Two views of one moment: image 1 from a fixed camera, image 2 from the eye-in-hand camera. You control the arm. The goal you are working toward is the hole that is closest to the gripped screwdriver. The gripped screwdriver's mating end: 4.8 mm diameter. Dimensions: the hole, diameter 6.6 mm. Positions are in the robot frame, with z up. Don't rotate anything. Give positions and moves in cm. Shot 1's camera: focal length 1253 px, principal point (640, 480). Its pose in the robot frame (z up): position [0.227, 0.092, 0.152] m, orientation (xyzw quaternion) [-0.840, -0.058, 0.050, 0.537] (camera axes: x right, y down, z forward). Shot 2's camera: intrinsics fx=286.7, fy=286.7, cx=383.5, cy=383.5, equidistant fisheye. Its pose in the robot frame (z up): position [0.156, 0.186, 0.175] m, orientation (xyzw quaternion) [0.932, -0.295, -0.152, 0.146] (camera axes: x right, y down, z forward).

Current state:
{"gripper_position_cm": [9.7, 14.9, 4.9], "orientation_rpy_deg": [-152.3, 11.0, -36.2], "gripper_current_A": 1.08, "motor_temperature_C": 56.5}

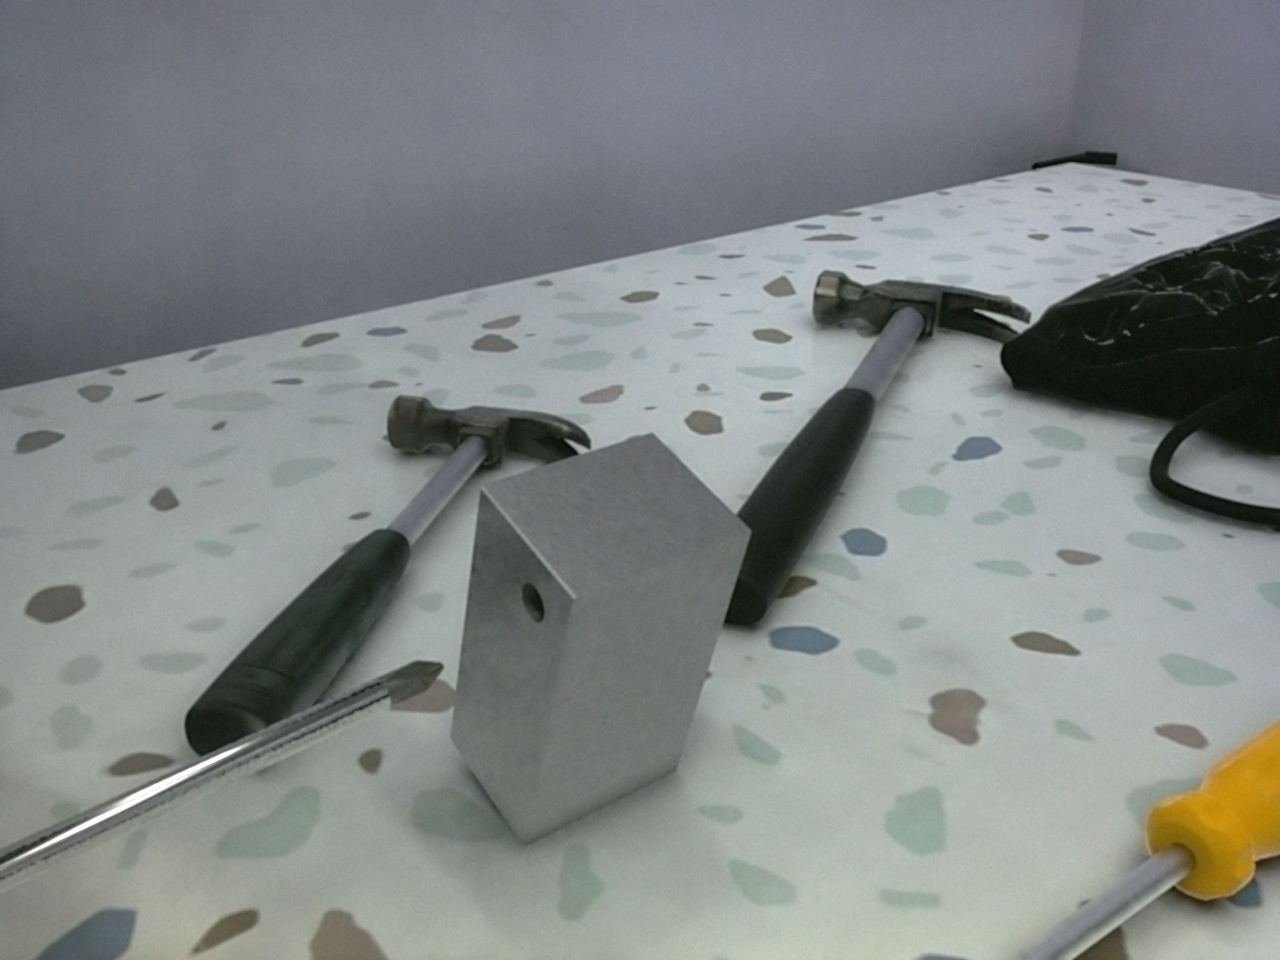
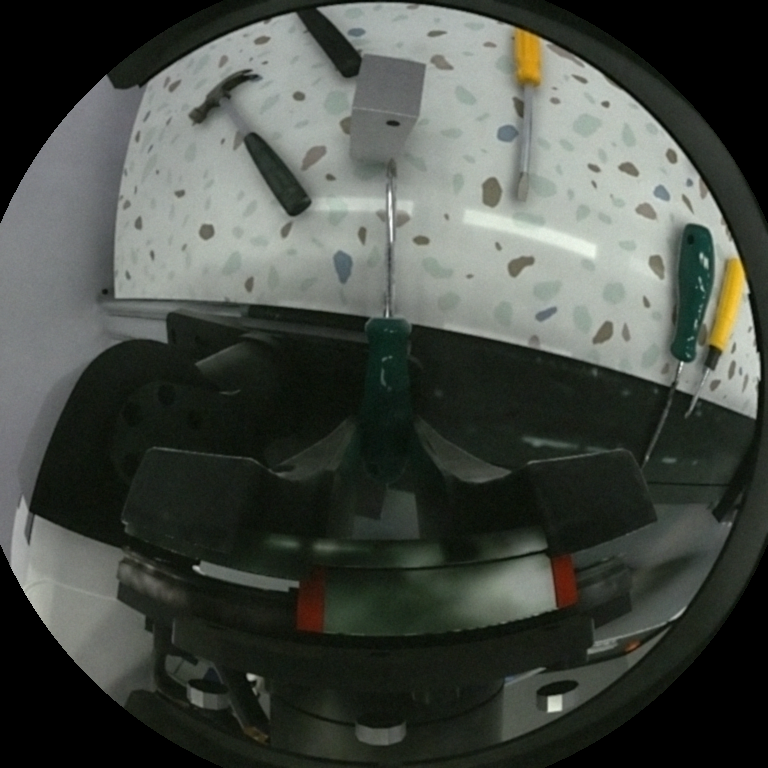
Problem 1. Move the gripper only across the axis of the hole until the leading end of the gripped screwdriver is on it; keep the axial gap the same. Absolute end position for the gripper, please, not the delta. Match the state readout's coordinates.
[9.6, 15.0, 5.3]
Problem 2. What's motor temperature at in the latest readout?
56.5 C
